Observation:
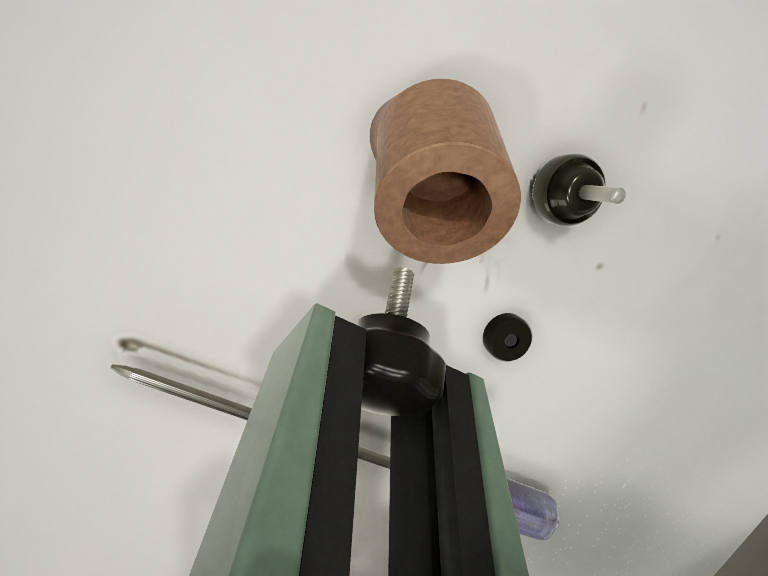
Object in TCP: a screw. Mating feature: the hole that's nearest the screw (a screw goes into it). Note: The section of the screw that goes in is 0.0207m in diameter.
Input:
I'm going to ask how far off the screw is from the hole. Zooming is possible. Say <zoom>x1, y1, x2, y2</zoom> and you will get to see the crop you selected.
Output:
<zoom>240, 140, 580, 480</zoom>
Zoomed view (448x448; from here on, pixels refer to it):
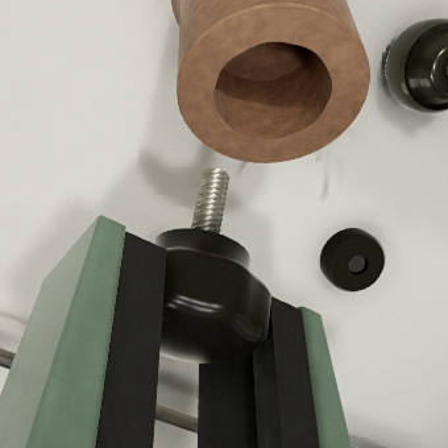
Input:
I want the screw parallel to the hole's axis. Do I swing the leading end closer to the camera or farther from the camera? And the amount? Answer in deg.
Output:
Farther, 10.5°
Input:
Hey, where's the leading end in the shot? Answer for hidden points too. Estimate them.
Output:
(215, 176)
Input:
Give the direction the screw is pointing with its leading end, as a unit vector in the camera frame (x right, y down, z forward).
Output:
[0.17, -0.83, 0.53]
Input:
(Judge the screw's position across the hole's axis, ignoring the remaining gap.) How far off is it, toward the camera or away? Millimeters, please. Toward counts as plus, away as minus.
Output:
-9.4 mm
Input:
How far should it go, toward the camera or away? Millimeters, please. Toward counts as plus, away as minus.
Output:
+9.4 mm
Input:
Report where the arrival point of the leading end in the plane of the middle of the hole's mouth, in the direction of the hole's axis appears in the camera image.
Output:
(214, 135)
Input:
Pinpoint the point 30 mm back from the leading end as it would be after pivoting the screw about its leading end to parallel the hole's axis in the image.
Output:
(218, 304)
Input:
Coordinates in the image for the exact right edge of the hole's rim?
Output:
(332, 87)
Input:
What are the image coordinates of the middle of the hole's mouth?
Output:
(272, 93)
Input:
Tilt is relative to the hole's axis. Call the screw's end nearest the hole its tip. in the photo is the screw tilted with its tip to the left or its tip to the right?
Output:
right
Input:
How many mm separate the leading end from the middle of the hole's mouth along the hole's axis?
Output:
12.6 mm
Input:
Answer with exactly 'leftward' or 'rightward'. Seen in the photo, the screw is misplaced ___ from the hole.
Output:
leftward
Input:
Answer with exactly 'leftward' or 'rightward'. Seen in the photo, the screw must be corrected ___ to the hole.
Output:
rightward
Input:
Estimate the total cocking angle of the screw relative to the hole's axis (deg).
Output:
15.0°
